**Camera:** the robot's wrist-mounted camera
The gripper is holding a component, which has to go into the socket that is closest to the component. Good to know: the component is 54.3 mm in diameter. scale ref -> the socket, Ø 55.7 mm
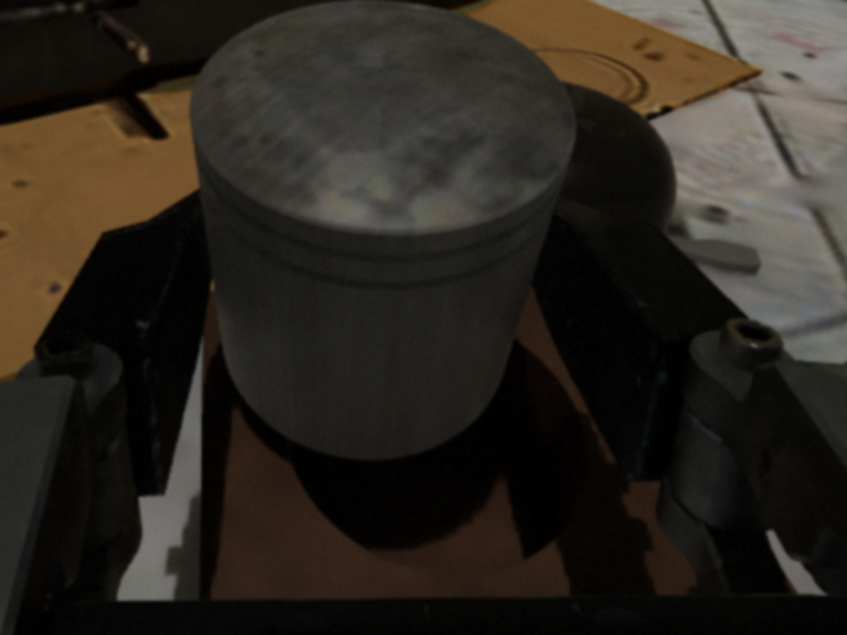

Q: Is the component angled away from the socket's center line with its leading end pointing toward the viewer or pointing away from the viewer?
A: away
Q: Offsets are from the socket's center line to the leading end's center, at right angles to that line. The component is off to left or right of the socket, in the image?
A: Left
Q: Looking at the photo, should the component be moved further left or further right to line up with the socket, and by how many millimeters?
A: Further right, 15.1 mm
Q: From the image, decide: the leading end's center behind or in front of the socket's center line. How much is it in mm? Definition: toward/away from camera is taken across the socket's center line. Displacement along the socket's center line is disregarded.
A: 9.5 mm behind
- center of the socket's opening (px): (433, 417)
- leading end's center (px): (363, 320)
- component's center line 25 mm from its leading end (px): (370, 230)
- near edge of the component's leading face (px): (339, 457)
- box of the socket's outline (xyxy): [284, 308, 586, 573]
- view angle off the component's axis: 36.0 deg
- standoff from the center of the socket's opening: 12.3 mm
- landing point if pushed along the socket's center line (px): (360, 364)
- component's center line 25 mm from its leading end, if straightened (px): (372, 217)
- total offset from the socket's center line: 17.9 mm
